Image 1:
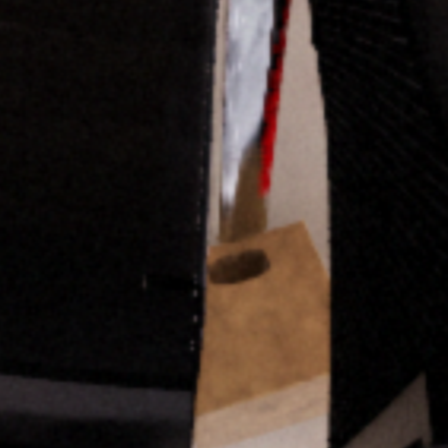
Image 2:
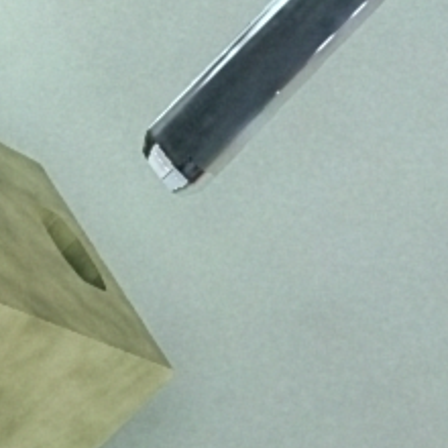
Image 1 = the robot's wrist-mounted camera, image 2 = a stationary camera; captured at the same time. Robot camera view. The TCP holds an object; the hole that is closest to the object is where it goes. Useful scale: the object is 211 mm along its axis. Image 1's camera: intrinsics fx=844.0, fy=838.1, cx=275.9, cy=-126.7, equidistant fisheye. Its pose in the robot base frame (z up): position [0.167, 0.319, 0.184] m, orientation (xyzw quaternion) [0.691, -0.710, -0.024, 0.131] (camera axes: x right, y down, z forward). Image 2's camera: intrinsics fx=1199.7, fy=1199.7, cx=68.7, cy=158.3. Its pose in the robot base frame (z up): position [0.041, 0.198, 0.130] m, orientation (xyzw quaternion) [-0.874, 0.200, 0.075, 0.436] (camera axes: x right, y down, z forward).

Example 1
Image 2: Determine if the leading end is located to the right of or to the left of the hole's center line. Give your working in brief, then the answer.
Leading end at (160, 173), hole at (70, 246)
Gap along the axis ≈ 13.8 mm
Pushed straight in, it lands at (81, 254)
Its miss has a component of 13.7 px to the right
Scale that way ≈ 8.39 px/mm
Offset = 13.7 / 8.39 = 1.6 mm
So: Right
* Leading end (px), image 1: (240, 234)
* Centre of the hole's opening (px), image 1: (238, 267)
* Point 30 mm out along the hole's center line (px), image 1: (242, 207)
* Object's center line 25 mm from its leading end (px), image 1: (245, 178)
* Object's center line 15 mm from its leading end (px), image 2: (250, 81)
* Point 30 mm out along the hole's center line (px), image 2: (247, 64)
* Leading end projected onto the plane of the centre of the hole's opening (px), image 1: (238, 260)
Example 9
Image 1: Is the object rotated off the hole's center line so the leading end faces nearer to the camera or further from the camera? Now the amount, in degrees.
0°
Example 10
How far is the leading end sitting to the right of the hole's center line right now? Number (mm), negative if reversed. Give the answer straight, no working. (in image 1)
0.0
